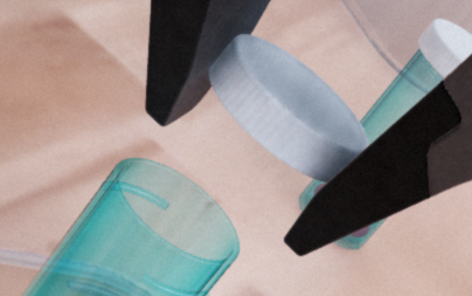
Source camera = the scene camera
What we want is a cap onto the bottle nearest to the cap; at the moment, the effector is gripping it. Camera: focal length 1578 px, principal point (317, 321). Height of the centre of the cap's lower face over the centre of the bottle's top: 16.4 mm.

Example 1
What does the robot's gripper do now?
Swing the cap's rear end 4 deg to the near side, pivoting on its leading end. Shift the cap 3.6 mm left and 11.0 mm to the near side. Then push it straight on.
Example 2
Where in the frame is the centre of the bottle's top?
(178, 209)
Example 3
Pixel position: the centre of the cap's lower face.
(276, 123)
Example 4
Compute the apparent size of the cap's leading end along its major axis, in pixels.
173
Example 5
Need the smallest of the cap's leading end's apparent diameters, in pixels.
52
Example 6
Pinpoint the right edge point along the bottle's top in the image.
(238, 256)
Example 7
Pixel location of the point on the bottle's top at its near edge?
(156, 236)
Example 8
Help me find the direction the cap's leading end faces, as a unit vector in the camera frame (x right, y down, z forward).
[-0.63, 0.68, 0.37]
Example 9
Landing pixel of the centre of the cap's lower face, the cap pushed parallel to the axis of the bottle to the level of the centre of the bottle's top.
(215, 200)
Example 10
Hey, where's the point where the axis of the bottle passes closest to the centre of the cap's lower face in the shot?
(240, 130)
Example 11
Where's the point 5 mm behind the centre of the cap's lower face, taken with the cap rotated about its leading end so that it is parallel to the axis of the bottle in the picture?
(295, 99)
